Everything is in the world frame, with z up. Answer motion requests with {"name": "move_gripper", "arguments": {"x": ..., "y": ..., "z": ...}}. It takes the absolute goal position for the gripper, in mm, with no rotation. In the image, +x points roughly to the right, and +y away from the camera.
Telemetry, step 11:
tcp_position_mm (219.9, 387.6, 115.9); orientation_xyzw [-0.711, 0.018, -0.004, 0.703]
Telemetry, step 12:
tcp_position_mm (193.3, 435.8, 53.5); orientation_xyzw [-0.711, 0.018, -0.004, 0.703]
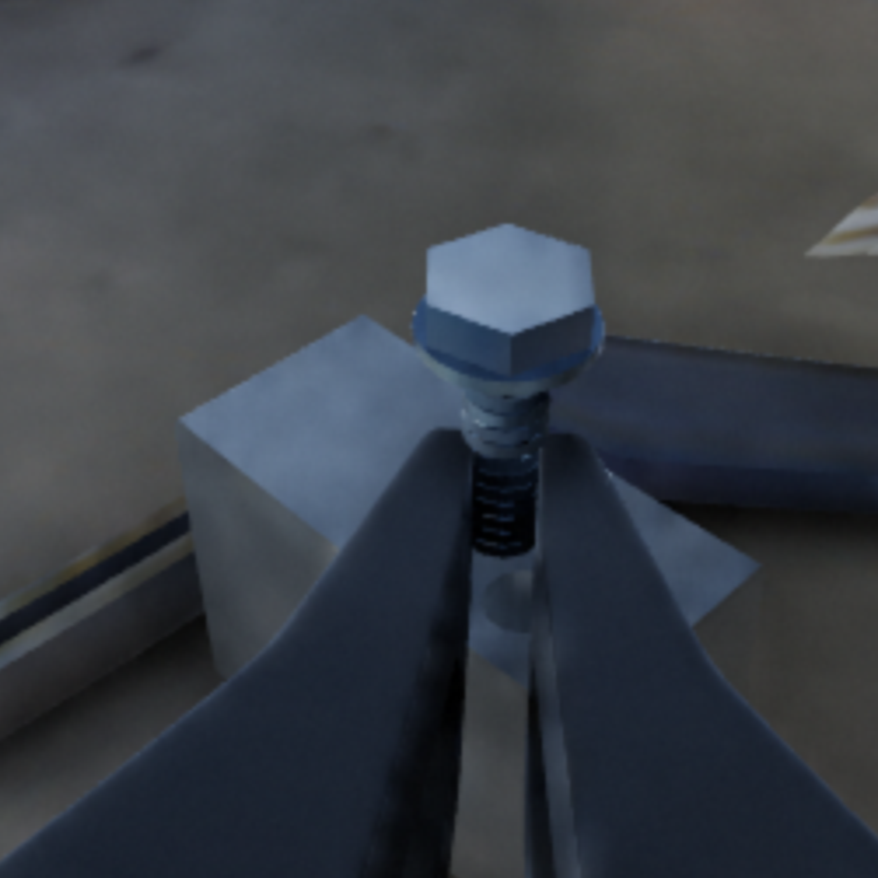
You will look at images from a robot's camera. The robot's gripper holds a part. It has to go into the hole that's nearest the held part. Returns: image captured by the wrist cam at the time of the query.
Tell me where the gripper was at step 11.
(219.9, 387.6, 115.9)

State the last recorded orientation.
[-0.711, 0.018, -0.004, 0.703]

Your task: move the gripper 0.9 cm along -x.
{"name": "move_gripper", "arguments": {"x": 184.3, "y": 435.8, "z": 53.5}}
